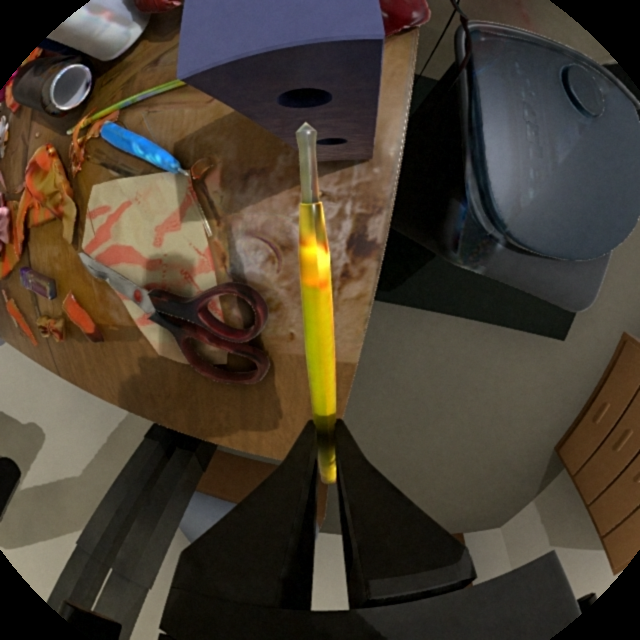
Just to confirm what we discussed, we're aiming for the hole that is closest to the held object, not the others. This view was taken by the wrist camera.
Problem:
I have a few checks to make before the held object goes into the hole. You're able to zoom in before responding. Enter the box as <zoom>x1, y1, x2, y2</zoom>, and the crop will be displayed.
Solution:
<zoom>190, 40, 390, 240</zoom>
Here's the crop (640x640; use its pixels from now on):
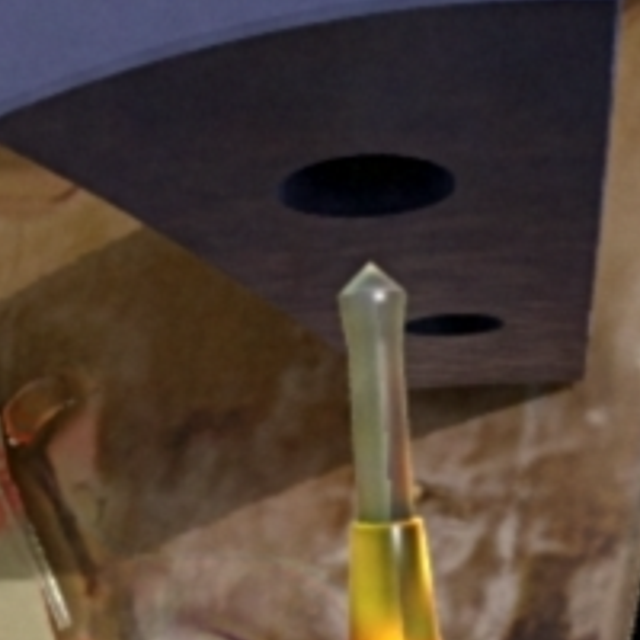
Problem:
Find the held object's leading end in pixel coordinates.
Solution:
(369, 262)
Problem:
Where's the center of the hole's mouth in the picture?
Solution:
(366, 188)
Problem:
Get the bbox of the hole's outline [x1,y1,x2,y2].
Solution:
[275, 153, 457, 218]
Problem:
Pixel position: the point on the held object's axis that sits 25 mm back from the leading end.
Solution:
(391, 610)
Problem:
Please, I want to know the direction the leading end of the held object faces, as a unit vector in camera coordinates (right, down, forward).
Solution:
[-0.05, -0.84, -0.55]
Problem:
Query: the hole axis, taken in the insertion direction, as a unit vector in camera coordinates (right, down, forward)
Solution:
[-0.05, -0.91, -0.41]
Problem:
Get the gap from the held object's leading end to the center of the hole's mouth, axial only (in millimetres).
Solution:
6.9 mm
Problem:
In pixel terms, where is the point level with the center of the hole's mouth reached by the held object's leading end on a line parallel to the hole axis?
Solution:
(364, 174)
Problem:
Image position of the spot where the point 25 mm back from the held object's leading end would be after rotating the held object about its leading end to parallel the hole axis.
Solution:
(391, 620)
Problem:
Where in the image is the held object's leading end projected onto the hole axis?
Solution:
(371, 274)
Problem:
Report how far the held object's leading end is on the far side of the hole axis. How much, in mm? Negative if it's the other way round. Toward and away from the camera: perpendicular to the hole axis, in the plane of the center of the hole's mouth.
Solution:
-2.8
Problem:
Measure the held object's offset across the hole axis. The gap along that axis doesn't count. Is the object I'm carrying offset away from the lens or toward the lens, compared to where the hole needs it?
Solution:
It's offset toward the lens.
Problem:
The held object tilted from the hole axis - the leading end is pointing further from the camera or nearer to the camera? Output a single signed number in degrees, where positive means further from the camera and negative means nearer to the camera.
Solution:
-9
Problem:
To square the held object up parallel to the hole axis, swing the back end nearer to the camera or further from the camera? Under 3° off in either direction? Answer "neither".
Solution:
nearer
